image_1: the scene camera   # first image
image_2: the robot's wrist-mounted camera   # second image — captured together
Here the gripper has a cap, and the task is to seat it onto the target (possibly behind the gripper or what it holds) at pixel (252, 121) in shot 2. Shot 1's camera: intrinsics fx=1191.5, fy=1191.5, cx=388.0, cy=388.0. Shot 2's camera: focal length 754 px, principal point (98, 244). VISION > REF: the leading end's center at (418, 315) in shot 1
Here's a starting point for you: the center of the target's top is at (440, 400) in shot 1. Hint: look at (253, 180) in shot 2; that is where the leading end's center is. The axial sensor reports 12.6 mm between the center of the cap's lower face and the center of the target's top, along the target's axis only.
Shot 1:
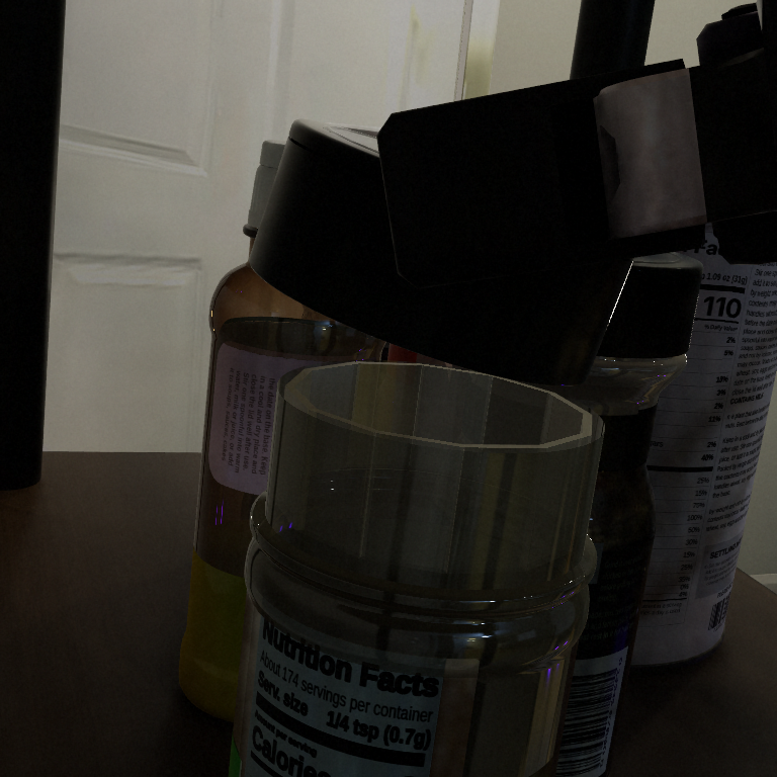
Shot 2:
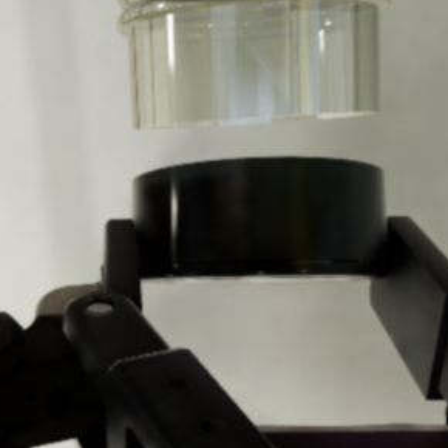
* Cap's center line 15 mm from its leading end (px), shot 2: (255, 248)
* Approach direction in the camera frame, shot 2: [-0.06, -0.99, -0.12]
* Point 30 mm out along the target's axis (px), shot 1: (467, 206)
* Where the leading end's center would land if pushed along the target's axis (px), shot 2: (251, 122)
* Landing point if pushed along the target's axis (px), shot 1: (408, 395)
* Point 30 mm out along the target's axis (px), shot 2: (257, 261)

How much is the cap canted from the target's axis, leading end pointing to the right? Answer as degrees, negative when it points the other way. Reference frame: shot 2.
1

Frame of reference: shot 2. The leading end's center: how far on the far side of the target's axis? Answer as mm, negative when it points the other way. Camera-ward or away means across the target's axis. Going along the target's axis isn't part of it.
5.1

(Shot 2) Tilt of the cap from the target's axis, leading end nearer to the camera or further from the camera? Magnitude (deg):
12° further
